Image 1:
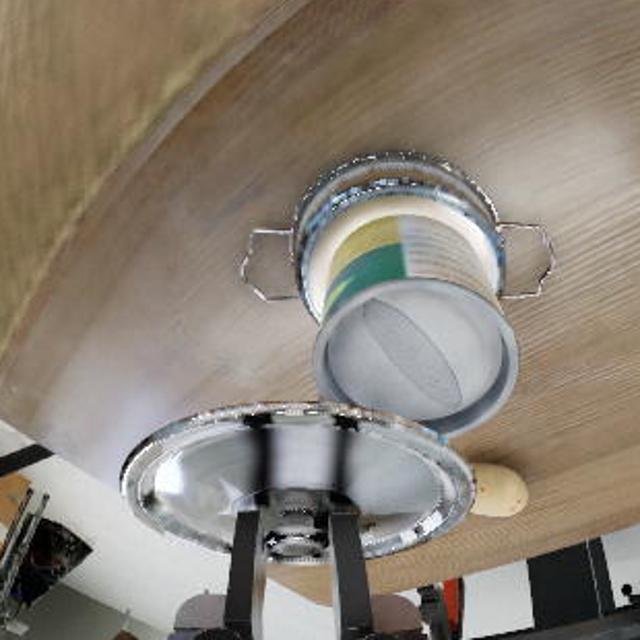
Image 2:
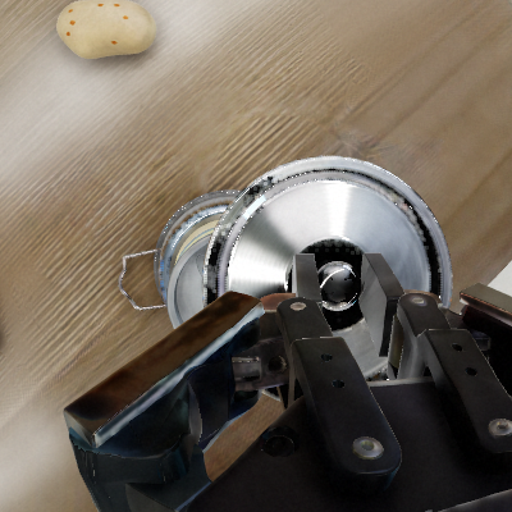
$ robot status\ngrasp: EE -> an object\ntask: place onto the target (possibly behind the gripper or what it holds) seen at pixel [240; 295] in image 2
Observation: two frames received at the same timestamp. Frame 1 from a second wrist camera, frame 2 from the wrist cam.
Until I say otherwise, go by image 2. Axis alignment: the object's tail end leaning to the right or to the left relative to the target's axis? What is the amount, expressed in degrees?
Left, 5°
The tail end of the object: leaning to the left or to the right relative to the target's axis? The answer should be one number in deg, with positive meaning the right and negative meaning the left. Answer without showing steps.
-5
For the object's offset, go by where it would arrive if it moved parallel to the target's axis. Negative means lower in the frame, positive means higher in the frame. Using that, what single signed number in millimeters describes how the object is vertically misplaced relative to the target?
+14.2 mm
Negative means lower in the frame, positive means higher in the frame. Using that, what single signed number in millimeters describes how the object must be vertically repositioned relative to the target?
-14.2 mm
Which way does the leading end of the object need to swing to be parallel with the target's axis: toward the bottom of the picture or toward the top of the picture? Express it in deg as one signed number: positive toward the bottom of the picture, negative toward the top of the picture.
-10
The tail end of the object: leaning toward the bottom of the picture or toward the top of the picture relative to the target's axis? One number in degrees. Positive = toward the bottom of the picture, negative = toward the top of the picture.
-10
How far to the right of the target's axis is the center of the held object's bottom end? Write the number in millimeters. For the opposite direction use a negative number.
31.3
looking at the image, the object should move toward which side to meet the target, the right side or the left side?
the left side
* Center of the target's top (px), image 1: (412,377)
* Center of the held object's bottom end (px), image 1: (298,501)
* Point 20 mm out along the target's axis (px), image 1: (415,421)
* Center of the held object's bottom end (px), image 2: (331,284)
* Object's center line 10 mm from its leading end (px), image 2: (336,285)
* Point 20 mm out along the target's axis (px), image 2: (244,307)
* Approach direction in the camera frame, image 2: [-0.13, -0.14, 0.98]
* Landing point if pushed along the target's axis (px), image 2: (307,263)
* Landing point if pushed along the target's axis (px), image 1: (313,402)
